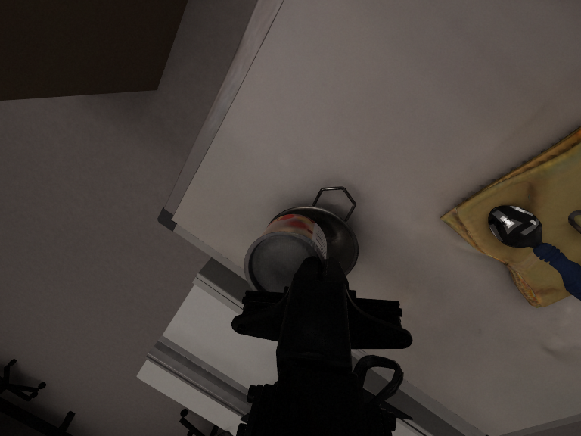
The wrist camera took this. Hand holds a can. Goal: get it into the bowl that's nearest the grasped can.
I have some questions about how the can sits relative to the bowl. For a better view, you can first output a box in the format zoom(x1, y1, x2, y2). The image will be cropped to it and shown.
zoom(200, 120, 430, 350)
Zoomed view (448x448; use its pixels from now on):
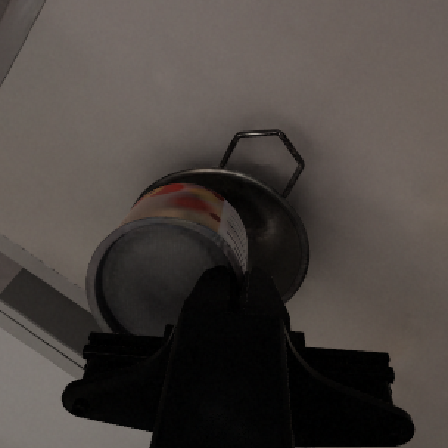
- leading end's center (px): (184, 242)
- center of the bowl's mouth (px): (213, 252)
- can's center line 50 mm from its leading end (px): (167, 288)
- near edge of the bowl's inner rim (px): (236, 179)
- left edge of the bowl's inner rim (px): (131, 227)
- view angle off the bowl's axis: 36°
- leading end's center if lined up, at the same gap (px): (210, 263)
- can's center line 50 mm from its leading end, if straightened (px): (162, 307)
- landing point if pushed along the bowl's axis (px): (188, 232)
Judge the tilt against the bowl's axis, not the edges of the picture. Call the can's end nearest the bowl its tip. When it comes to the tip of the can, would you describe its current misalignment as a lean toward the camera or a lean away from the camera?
Away
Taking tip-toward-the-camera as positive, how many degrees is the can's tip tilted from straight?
-12 degrees
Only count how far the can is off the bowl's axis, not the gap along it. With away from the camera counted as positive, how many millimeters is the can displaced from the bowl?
-7.8 mm
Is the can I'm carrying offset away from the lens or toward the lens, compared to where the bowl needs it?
It's offset toward the lens.
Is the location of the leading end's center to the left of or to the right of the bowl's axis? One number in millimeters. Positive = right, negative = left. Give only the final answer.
-15.8
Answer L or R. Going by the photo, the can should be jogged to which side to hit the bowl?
R
